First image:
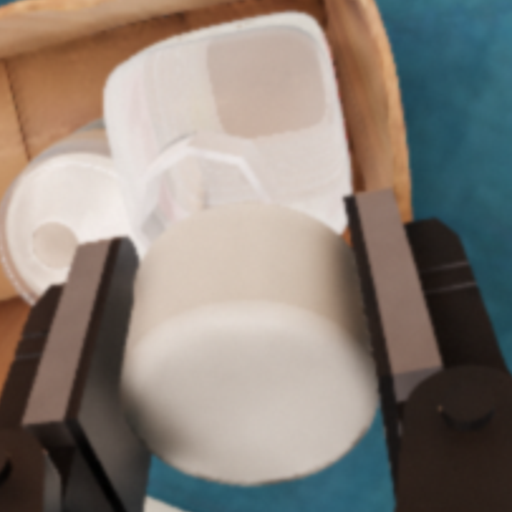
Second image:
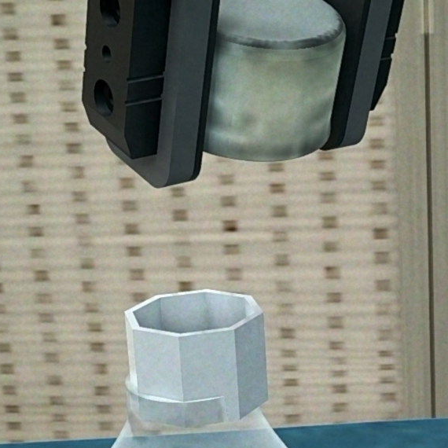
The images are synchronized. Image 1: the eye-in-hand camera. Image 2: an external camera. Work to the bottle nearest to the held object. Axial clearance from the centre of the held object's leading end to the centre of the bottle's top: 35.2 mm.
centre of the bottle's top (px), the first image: (201, 218)
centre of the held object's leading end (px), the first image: (250, 299)
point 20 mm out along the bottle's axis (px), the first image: (184, 253)
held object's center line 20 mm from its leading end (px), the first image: (248, 405)
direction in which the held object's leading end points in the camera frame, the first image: [0.04, -0.60, 0.80]
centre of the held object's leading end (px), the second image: (241, 118)
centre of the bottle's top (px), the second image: (193, 311)
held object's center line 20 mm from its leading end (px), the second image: (257, 15)
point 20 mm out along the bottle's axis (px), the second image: (185, 208)
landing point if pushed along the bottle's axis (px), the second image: (253, 302)
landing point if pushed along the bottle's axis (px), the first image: (266, 226)
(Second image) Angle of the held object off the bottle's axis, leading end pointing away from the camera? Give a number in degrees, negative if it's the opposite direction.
15
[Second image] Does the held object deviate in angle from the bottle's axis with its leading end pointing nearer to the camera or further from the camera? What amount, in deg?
further, 15°
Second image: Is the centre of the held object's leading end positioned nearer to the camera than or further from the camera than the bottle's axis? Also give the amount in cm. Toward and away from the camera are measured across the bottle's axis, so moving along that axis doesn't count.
further, 0.31 cm
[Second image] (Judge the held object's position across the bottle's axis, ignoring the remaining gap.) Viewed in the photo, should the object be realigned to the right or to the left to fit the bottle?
Left
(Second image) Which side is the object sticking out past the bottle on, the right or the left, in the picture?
right
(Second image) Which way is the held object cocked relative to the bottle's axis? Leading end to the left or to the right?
left
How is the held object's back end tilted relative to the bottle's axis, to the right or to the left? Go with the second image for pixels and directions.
right
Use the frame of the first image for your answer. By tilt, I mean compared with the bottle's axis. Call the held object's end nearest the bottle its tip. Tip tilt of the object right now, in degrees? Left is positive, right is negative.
+10°
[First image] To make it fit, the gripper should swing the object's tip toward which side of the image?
Right
